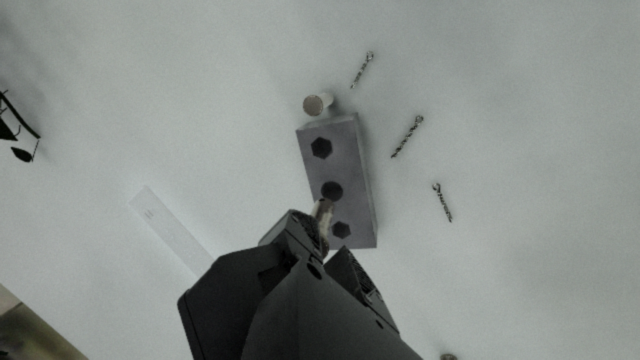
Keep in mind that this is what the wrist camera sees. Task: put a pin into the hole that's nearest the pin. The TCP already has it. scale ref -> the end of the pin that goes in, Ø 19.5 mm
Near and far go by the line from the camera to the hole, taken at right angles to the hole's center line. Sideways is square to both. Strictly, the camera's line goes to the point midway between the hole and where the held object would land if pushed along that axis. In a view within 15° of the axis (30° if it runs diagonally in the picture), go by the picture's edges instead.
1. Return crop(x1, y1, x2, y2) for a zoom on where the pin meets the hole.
crop(290, 150, 390, 250)
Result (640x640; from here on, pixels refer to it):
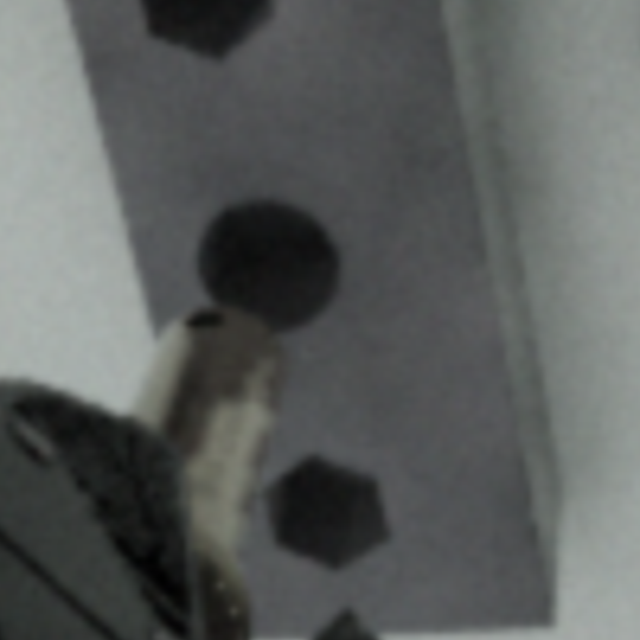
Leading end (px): (222, 366)
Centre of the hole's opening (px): (267, 266)
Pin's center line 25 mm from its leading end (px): (191, 450)
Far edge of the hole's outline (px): (242, 324)
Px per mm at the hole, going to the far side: 5.4
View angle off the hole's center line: 28°
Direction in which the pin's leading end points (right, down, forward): [0.18, -0.34, 0.92]
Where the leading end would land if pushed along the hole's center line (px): (270, 258)
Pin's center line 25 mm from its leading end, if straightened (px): (181, 458)

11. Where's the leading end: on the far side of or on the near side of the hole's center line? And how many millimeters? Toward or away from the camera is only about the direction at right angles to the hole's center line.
Near side, 1.5 mm

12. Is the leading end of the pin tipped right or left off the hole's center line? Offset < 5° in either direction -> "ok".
ok

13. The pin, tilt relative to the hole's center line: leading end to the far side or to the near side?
Far side
